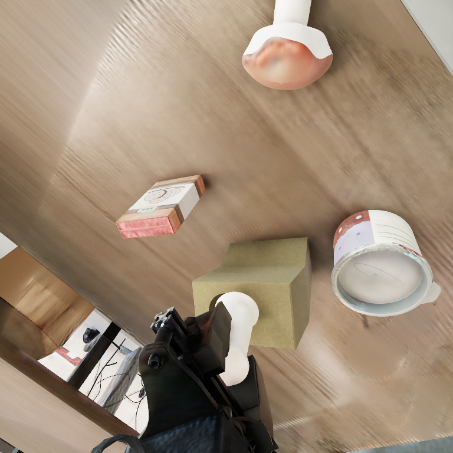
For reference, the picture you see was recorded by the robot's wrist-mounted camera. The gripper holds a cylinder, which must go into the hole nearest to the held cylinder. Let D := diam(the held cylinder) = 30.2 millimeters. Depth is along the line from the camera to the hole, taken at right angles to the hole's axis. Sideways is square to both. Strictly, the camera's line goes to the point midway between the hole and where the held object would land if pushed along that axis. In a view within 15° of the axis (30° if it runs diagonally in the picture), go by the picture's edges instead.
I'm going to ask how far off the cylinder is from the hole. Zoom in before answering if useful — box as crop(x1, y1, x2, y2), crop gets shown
crop(180, 250, 300, 370)
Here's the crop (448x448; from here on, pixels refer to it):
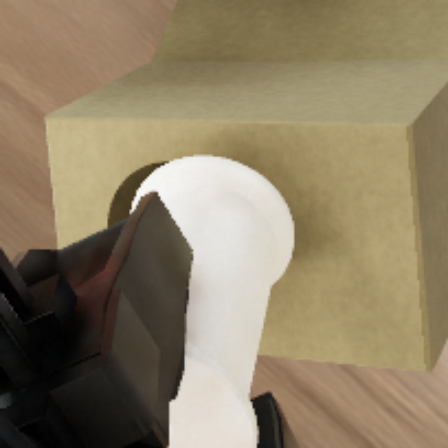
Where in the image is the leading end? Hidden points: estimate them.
(212, 226)
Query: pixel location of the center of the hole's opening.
(177, 238)
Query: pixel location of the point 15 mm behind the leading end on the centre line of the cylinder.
(197, 278)
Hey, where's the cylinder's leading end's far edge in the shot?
(160, 271)
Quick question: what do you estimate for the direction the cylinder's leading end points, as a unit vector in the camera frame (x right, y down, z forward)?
[0.20, -0.36, 0.91]
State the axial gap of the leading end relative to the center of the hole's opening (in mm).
11.6
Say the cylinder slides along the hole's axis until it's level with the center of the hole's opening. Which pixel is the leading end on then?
(235, 205)
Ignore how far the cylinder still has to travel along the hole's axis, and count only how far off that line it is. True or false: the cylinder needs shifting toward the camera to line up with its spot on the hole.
False
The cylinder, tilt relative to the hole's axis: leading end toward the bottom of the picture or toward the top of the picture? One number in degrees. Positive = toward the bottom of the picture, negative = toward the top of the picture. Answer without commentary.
-18
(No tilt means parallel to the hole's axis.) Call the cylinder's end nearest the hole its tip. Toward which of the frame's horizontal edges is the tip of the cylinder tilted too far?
Toward the top edge
